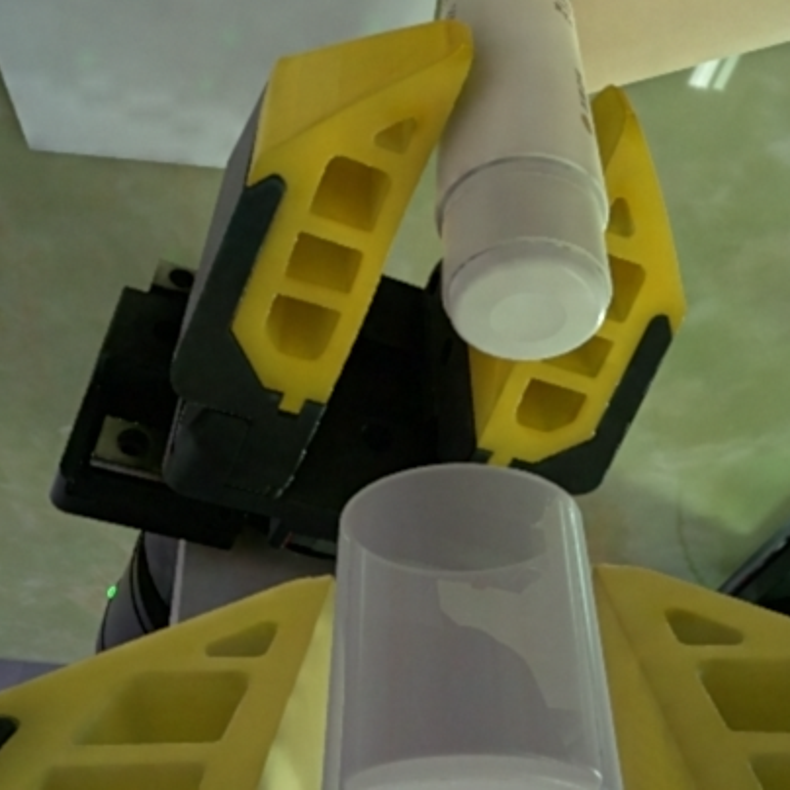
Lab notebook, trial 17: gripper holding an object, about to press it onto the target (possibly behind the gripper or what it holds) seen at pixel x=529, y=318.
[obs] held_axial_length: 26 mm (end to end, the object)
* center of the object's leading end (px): [460, 523]
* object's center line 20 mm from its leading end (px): [468, 734]
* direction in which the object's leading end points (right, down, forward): [0.01, -0.71, 0.71]
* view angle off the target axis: 50°
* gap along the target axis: 29 mm
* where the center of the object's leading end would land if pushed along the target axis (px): [455, 314]
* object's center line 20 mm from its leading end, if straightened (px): [464, 733]

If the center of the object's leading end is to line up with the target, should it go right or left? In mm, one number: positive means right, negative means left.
10

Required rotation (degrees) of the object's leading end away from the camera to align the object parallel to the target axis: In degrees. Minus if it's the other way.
1

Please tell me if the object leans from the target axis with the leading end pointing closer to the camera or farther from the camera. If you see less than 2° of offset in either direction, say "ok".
ok

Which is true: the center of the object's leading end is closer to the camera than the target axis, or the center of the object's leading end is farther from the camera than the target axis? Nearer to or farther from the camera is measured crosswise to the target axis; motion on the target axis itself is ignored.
closer

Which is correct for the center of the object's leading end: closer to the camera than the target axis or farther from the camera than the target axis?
closer

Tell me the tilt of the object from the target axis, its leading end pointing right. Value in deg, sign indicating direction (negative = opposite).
-1
